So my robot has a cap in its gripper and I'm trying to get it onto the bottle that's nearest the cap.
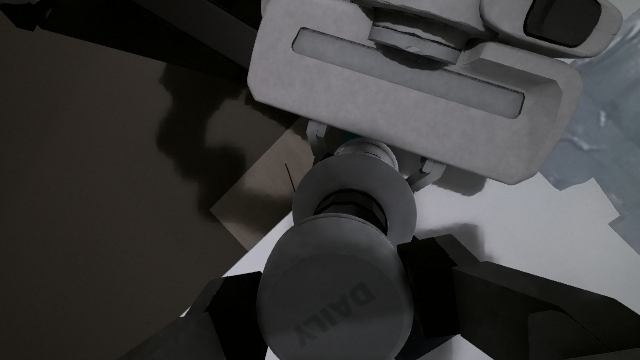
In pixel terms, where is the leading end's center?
(333, 276)
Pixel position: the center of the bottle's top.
(345, 239)
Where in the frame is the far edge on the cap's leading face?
(319, 334)
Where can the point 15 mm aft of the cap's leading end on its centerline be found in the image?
(333, 307)
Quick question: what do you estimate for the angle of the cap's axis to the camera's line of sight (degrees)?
29°
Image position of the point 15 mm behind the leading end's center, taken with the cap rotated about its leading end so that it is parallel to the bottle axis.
(324, 309)
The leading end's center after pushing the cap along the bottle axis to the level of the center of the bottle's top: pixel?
(345, 232)
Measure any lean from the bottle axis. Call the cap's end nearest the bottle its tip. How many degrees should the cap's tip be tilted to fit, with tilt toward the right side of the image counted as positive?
8°
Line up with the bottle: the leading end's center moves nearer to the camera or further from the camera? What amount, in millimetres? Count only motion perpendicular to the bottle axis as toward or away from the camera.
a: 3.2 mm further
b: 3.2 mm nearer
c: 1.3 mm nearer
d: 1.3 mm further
a
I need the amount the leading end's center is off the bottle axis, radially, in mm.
3.3 mm
